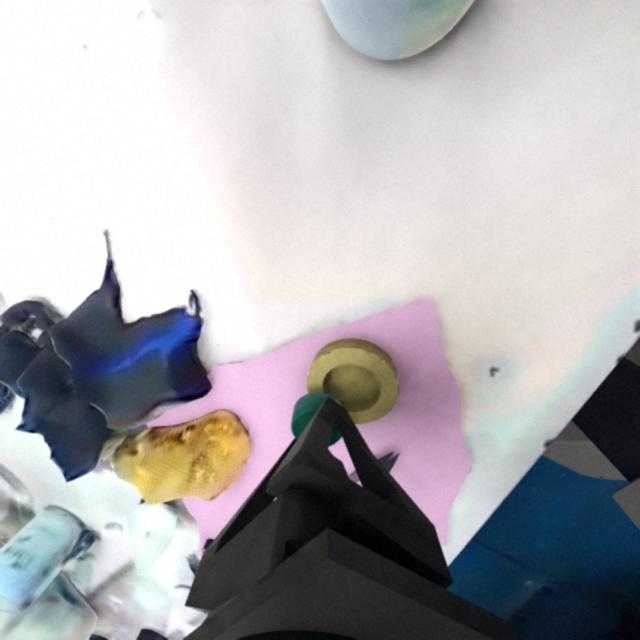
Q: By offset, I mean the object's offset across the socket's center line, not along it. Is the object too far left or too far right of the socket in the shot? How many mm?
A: Left, 18.2 mm

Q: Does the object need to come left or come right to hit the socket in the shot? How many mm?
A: Right, 18.2 mm

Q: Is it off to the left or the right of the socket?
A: left

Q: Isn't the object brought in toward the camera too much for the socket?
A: No

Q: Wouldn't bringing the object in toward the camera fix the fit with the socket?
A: Yes

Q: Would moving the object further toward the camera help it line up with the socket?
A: Yes

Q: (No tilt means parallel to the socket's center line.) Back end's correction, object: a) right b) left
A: b

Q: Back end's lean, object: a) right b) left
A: a

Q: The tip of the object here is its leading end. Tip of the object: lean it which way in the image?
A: Right
